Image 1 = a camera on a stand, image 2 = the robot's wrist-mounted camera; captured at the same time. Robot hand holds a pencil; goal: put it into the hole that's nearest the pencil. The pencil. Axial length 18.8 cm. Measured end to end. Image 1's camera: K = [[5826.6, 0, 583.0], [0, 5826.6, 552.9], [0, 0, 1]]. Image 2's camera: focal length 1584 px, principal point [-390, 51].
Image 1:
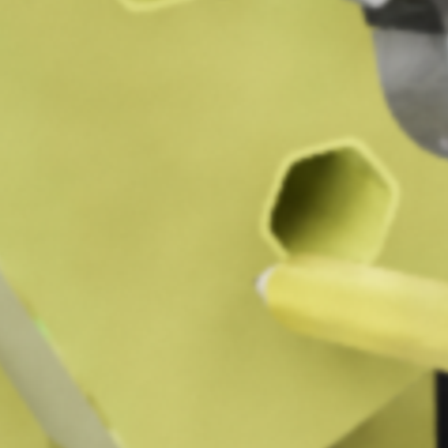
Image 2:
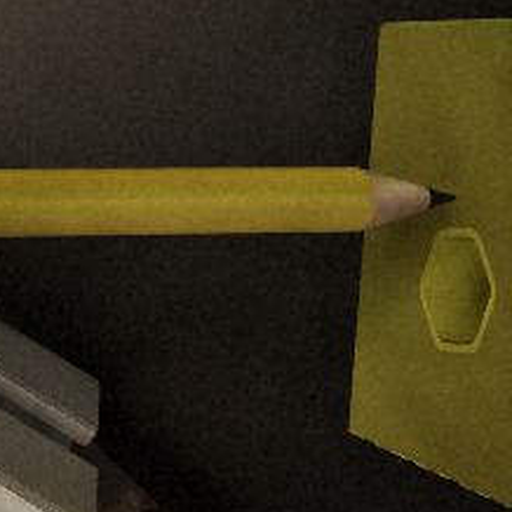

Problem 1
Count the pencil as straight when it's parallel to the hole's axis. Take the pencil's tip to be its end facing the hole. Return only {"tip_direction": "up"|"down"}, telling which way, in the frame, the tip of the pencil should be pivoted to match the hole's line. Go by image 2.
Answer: {"tip_direction": "down"}
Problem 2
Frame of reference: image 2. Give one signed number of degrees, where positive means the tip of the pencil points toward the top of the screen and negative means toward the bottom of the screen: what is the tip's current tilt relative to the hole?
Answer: 5
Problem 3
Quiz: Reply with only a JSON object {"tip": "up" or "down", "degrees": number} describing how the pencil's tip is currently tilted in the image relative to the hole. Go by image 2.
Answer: {"tip": "up", "degrees": 5}
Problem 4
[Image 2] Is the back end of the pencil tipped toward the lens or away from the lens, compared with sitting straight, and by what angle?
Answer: Toward the lens, 10°
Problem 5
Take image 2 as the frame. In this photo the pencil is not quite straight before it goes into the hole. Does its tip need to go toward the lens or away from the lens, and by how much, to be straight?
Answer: Toward the lens, 10°
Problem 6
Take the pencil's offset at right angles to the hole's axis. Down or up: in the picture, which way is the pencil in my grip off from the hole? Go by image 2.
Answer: up
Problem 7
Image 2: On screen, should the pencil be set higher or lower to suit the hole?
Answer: lower
